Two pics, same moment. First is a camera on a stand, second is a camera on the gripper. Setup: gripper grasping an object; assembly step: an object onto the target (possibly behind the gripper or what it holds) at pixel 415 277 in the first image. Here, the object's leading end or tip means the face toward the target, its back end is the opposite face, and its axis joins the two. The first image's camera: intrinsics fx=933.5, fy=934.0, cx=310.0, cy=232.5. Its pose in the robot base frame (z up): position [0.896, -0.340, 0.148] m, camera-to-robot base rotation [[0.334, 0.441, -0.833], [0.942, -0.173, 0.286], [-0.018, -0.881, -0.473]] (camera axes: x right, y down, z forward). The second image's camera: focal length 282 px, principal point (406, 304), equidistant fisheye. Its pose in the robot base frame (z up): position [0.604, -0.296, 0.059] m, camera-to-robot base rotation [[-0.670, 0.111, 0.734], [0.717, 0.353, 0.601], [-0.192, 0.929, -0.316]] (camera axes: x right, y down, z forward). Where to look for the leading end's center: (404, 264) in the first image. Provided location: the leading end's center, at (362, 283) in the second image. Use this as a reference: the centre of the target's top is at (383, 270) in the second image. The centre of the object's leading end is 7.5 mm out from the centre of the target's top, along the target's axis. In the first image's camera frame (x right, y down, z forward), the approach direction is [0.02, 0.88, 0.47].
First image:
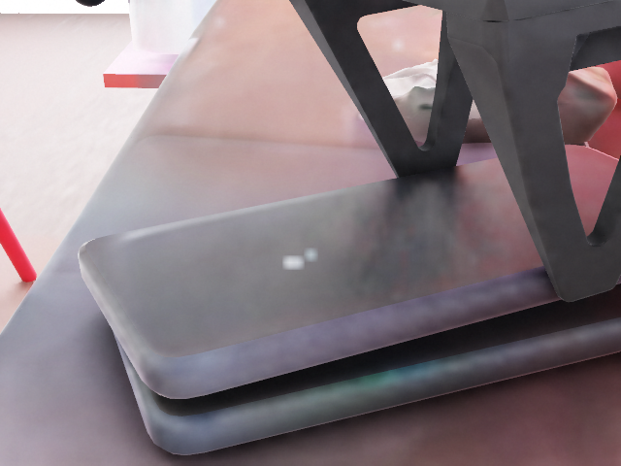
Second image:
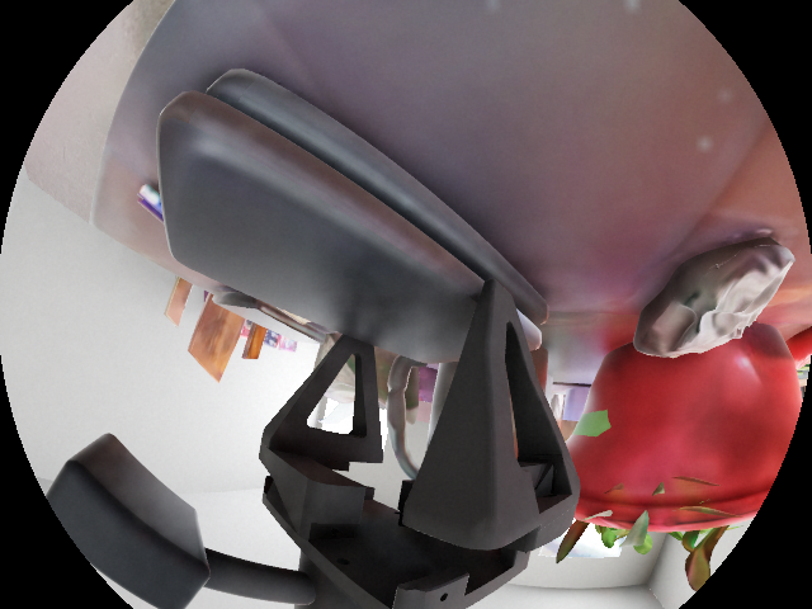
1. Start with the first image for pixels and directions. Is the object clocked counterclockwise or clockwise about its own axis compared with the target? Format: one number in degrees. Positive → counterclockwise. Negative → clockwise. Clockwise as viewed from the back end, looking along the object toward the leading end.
0

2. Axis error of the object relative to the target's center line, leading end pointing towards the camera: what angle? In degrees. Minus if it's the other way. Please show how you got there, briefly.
Leading end at (404, 264)
10 mm back along its center line: (402, 230)
If it were straight, that would be at (405, 231)
The difference has a component of 1.7 px farther from the camera
At about 1.76 px/mm, that's 1.7 / 1.76 = 1.0 mm
Its back end leans asin(1.0 / 10) = 6° that way, so its leading end points closer to the camera
So: 6

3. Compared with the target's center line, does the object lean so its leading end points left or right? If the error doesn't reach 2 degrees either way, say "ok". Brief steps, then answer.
Leading end at (404, 264)
10 mm back along its center line: (402, 230)
If it were straight, that would be at (405, 231)
The difference has a component of 2.9 px left
At about 3.75 px/mm, that's 2.9 / 3.75 = 0.8 mm
Its back end leans asin(0.8 / 10) = 5° that way, so its leading end points right
So: Right

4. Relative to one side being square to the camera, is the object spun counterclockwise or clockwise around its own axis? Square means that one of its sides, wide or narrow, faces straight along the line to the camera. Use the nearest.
Counterclockwise

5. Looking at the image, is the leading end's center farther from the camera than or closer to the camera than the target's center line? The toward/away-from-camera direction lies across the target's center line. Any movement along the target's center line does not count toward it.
Closer

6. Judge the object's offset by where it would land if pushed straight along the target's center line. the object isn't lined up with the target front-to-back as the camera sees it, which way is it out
forward, toward the camera
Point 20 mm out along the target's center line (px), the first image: (418, 213)
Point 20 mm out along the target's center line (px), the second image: (371, 316)
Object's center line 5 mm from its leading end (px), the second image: (359, 294)
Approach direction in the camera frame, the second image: [0.19, -0.93, 0.32]
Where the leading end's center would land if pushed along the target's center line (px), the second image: (366, 266)
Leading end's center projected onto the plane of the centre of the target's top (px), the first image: (403, 287)

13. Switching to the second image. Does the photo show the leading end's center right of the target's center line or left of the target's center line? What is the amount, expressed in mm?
Left, 6.8 mm

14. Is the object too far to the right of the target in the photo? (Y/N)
N
